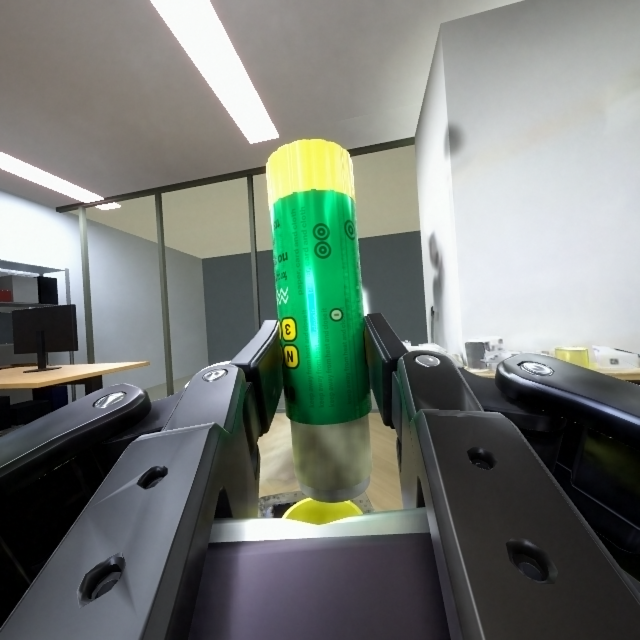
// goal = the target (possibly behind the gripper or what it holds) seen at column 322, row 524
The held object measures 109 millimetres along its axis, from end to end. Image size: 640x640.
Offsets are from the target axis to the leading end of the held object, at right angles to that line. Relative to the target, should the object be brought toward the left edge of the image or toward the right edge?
It should be brought toward the left edge.

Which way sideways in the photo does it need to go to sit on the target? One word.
left

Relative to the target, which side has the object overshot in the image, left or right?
Right
